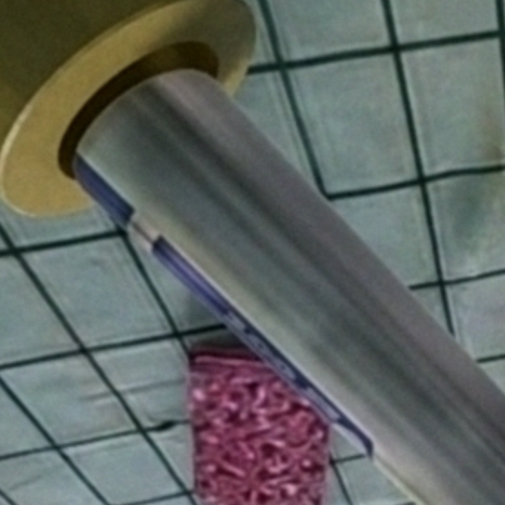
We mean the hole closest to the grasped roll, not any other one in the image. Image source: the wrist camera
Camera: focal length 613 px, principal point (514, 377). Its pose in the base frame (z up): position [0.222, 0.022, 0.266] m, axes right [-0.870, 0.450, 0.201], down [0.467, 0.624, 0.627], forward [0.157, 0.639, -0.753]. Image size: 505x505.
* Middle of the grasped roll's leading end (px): (140, 123)
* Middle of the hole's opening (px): (144, 114)
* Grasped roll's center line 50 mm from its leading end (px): (304, 289)
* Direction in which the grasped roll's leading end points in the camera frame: [-0.65, -0.71, -0.26]
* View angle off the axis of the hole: 69.1°

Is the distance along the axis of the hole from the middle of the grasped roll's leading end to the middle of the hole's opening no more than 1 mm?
Yes
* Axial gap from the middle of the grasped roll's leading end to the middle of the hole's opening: 0.8 mm
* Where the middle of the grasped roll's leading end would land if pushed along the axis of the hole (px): (137, 120)
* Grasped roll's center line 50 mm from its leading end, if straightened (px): (306, 287)

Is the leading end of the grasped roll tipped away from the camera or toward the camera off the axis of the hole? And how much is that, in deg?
0.0°

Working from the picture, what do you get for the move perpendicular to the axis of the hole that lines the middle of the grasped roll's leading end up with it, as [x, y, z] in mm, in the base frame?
[-2.0, -0.2, -0.5]

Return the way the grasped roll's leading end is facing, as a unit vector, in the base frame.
[0.20, -0.90, -0.38]

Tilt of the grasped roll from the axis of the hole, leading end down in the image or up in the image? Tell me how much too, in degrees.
Up, 0.8°

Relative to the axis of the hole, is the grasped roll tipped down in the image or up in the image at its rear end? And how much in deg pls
Down, 0.8°
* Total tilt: 0.8°
